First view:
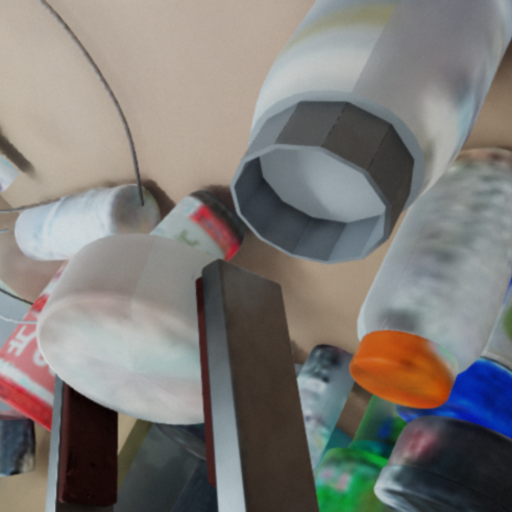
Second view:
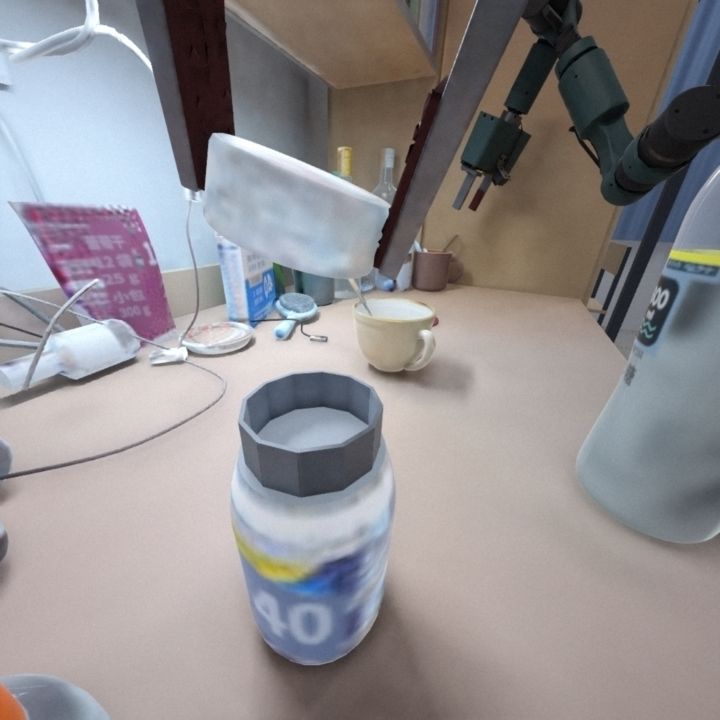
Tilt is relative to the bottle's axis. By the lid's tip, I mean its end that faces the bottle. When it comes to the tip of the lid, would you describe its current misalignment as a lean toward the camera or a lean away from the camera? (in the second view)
Away

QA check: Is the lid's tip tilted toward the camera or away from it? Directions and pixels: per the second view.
The tip is tilted 11° away from the camera.

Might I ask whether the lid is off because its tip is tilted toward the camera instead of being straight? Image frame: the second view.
No

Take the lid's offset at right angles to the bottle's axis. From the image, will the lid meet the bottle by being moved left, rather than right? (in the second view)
No

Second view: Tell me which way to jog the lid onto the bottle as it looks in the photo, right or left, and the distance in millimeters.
Right, 3.1 millimeters

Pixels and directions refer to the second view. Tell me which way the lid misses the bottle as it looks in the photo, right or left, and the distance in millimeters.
Left, 3.1 millimeters

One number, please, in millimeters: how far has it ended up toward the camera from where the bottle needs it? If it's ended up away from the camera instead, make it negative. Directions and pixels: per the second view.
-20.4 mm

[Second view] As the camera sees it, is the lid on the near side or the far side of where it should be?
the far side

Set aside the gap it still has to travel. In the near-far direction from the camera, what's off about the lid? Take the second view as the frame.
It's too far from the camera.

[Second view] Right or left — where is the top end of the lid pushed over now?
It is pushed over to the right.
